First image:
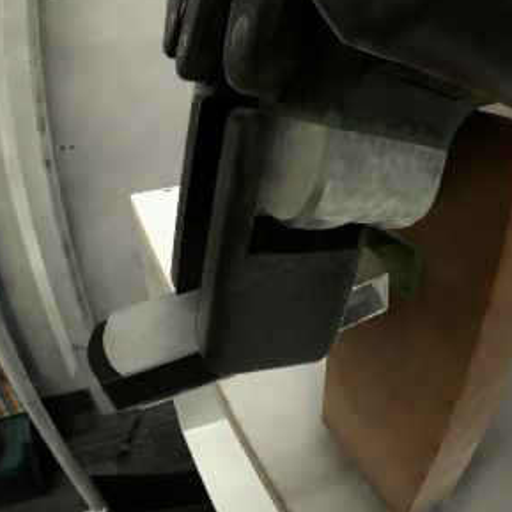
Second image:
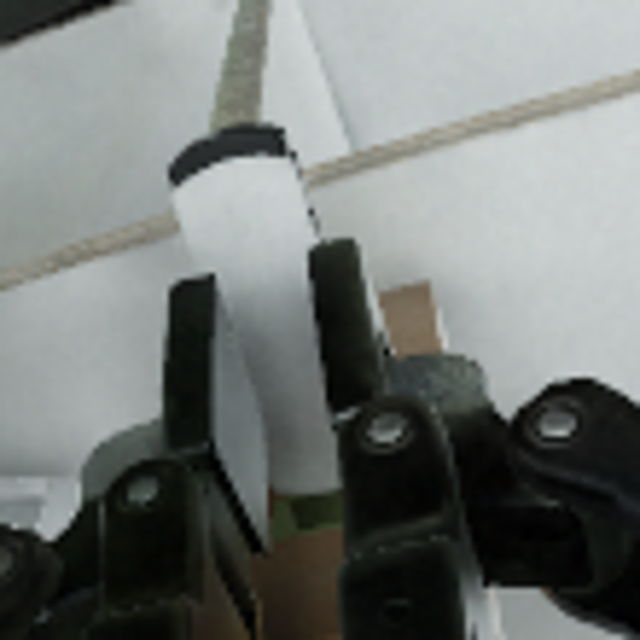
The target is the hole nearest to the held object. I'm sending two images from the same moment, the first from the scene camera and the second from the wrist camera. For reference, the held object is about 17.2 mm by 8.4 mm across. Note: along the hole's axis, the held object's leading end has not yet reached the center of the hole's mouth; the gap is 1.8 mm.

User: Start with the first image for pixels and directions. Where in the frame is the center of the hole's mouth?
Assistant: (381, 252)
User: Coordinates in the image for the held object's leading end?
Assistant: (375, 263)
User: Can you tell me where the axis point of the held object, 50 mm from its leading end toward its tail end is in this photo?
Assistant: (125, 357)
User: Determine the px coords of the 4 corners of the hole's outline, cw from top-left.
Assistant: (357, 214), (414, 250), (407, 294), (354, 254)
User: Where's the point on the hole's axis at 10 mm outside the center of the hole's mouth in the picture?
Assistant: (339, 263)
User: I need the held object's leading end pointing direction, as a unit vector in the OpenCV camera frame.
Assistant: [0.90, -0.30, 0.31]
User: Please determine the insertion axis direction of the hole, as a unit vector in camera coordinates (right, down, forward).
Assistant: [0.91, -0.19, 0.36]
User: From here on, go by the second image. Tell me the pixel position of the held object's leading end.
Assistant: (337, 488)
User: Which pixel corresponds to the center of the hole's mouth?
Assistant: (345, 503)
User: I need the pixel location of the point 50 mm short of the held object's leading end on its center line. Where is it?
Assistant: (235, 171)
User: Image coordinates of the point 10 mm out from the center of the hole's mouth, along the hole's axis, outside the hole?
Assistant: (326, 447)
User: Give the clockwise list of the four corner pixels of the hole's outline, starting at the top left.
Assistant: (287, 500), (403, 471), (406, 505), (286, 535)
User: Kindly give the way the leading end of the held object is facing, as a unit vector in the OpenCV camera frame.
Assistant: [0.30, 0.87, 0.40]
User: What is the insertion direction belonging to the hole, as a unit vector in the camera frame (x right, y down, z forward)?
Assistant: [0.30, 0.81, 0.51]
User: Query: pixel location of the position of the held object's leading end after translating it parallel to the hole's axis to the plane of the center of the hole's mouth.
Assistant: (341, 498)
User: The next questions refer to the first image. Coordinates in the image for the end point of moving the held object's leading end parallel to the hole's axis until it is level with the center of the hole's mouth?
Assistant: (382, 261)
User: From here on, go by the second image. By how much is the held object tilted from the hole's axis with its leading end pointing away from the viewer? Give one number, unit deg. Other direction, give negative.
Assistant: -7
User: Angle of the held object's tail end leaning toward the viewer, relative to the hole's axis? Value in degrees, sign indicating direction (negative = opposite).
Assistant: -7
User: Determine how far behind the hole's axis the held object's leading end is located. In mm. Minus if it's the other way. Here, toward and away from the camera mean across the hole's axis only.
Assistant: 1.8
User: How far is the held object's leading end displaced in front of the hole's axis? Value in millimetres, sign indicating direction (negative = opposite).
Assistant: -1.8
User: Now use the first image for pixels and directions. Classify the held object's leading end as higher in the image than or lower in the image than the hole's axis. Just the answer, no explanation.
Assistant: Lower
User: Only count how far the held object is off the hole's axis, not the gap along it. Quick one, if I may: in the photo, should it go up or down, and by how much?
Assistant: Up, 1.8 mm
